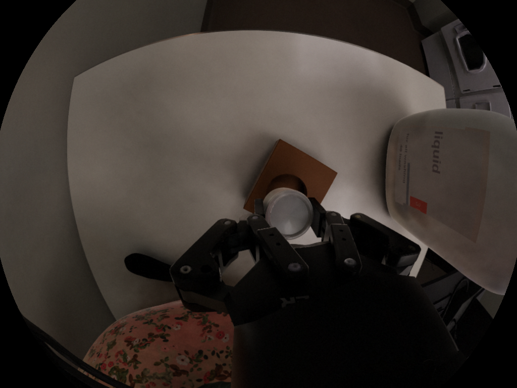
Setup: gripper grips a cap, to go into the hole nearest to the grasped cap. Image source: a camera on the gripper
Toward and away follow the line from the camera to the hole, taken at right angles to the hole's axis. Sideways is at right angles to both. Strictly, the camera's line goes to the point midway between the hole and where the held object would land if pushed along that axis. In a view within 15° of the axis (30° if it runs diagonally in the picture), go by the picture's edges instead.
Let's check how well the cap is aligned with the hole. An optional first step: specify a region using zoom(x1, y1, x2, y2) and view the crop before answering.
zoom(210, 150, 310, 250)
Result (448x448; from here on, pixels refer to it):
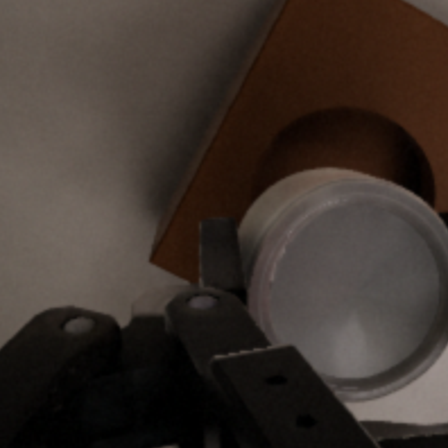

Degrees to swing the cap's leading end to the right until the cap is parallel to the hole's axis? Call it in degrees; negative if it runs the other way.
4

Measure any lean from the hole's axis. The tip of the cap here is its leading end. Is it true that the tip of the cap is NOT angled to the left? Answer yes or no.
no

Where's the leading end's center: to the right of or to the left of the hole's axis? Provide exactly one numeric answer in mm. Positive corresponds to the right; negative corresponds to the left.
-10.1

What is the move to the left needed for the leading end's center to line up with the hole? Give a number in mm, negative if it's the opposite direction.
-10.1
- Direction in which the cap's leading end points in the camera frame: [-0.02, -0.11, 0.99]
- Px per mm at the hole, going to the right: 4.2
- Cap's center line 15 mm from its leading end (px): (341, 286)

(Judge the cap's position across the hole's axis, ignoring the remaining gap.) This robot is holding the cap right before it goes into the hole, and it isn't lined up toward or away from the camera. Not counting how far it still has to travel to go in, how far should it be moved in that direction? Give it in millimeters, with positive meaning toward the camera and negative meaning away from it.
+5.4 mm

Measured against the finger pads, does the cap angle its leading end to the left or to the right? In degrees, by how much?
1° right
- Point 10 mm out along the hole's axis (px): (349, 212)

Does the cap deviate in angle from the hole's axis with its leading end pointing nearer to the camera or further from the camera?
Further

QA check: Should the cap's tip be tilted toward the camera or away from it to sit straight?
The tip should be tilted 6° toward the camera.
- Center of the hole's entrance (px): (343, 202)
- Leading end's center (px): (330, 271)
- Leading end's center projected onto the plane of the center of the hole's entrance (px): (316, 241)
